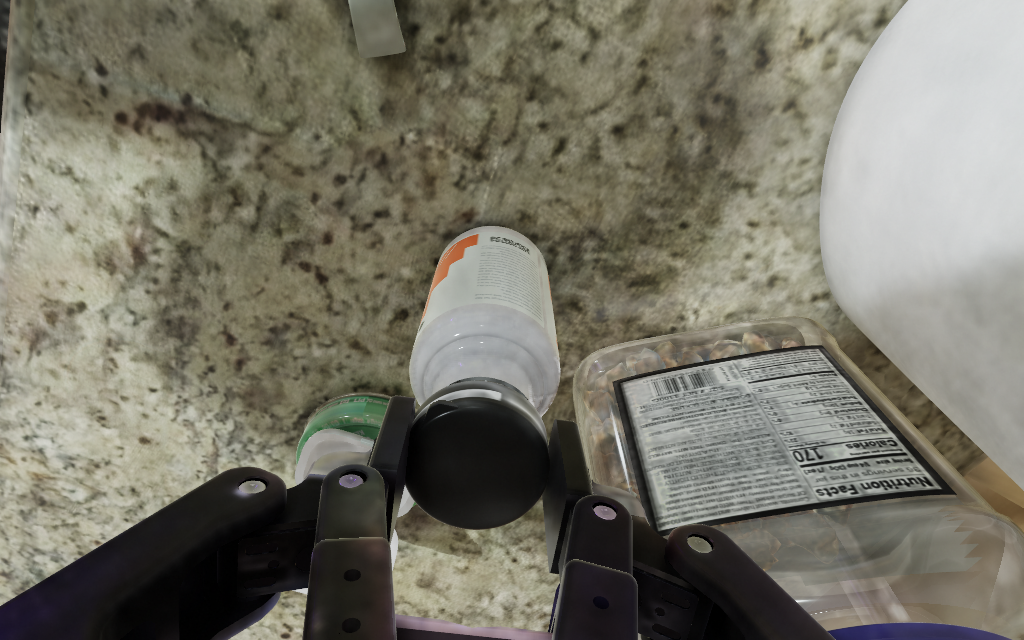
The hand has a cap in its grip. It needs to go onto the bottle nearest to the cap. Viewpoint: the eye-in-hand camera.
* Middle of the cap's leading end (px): [478, 442]
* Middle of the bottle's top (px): [481, 421]
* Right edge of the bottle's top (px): [535, 425]
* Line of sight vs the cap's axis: 32°
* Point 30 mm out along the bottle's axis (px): [475, 498]
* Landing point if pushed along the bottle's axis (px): [479, 430]
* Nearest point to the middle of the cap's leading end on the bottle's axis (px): [480, 433]
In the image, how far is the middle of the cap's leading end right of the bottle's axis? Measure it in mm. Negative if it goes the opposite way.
-0.5
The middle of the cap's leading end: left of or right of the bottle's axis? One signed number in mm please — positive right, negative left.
-0.5
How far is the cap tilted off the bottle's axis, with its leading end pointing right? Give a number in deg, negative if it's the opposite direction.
+1
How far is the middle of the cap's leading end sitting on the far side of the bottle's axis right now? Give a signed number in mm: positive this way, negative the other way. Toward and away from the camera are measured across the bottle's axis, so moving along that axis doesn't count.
+3.5
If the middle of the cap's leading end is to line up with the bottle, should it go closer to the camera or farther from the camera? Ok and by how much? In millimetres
3.5 mm closer
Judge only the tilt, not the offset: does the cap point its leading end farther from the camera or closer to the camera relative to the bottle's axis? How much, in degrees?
9° farther
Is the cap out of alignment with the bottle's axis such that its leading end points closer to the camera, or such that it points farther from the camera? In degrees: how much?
9° farther
